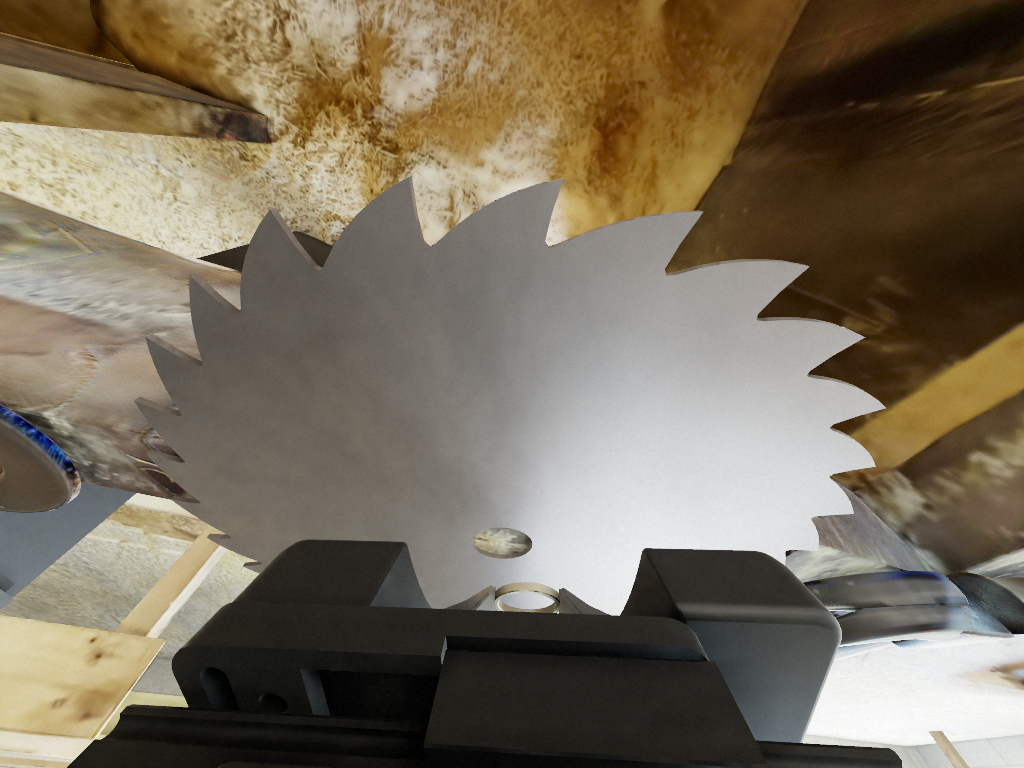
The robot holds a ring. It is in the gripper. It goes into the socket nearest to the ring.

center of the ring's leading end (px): (527, 597)
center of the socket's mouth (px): (502, 544)
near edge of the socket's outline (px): (501, 527)
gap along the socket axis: 21 mm
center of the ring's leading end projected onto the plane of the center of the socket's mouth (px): (526, 549)
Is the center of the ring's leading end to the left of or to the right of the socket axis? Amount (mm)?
right, 12 mm
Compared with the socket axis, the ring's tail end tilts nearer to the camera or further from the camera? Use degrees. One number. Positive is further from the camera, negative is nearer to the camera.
-1
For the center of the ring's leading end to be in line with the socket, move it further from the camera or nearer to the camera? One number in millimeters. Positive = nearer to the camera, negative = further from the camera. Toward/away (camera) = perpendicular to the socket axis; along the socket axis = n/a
4
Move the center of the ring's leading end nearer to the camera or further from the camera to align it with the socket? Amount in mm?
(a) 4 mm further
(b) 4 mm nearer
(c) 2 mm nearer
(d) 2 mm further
b
